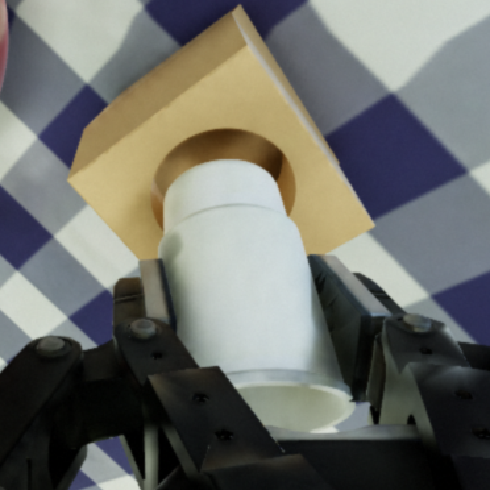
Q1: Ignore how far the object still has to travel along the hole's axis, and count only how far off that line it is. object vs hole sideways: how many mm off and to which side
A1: 0.7 mm, left
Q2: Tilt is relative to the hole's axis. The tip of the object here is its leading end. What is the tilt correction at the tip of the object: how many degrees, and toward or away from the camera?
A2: 26° away from the camera
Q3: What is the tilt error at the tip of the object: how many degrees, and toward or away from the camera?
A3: 26° toward the camera
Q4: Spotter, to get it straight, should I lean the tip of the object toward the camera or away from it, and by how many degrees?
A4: Away from the camera, 26°
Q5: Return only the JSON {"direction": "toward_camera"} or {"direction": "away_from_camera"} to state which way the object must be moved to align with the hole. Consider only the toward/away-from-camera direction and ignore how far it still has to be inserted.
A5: {"direction": "away_from_camera"}
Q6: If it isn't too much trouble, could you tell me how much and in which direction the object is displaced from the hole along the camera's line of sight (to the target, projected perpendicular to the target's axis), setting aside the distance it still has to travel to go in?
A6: 5.8 mm toward the camera
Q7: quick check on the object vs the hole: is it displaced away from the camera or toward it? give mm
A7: toward the camera, 5.8 mm
